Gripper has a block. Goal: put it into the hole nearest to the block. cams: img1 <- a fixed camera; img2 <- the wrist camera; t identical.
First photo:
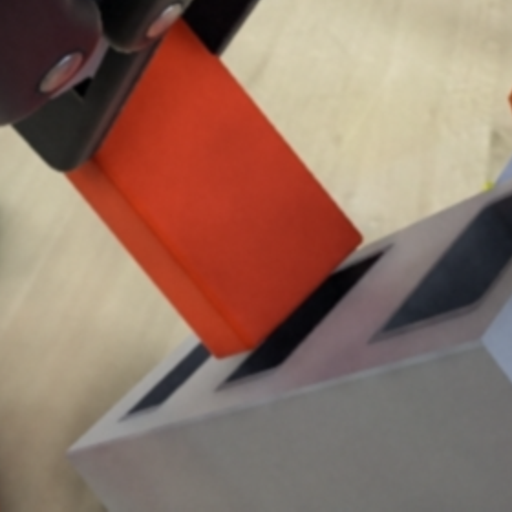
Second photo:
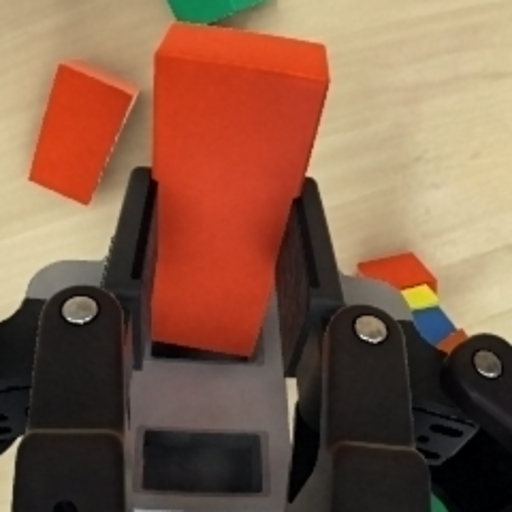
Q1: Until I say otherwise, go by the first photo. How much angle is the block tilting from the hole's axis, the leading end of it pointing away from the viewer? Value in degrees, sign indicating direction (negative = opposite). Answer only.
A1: -1

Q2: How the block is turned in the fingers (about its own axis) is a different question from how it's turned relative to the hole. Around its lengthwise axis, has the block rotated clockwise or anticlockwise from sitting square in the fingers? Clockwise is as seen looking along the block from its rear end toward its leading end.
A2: clockwise

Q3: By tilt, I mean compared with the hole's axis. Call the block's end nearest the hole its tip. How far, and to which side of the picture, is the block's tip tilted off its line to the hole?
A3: 2° to the right

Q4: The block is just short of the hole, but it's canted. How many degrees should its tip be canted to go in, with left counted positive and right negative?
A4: +2°

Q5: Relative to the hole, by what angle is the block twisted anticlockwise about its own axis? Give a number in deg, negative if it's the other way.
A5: -8
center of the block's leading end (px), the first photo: (292, 300)
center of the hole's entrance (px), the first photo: (305, 316)
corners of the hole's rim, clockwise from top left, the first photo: (326, 276), (386, 250), (279, 365), (222, 384)
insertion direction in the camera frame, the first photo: [0.61, 0.79, 0.06]
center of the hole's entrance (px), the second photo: (204, 335)
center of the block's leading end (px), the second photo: (204, 329)
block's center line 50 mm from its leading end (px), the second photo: (223, 205)
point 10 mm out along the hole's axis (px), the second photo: (207, 317)
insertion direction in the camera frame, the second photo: [-0.08, 0.66, 0.75]
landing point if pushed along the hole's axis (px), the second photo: (203, 335)
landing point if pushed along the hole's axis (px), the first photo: (304, 316)
